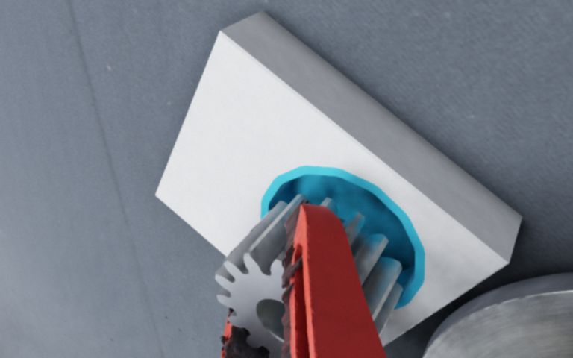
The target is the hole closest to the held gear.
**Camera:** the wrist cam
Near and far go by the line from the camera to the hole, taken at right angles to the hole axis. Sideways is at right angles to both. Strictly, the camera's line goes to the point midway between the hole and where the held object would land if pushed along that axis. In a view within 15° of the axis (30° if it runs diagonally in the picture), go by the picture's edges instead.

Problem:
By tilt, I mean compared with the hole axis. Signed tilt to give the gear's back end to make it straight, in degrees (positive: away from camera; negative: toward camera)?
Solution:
-3°

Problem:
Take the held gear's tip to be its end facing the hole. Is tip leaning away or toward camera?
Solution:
toward

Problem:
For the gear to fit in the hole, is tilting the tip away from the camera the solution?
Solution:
Yes

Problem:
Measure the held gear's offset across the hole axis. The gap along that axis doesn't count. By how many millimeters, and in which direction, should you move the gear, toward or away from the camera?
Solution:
1.9 mm toward the camera
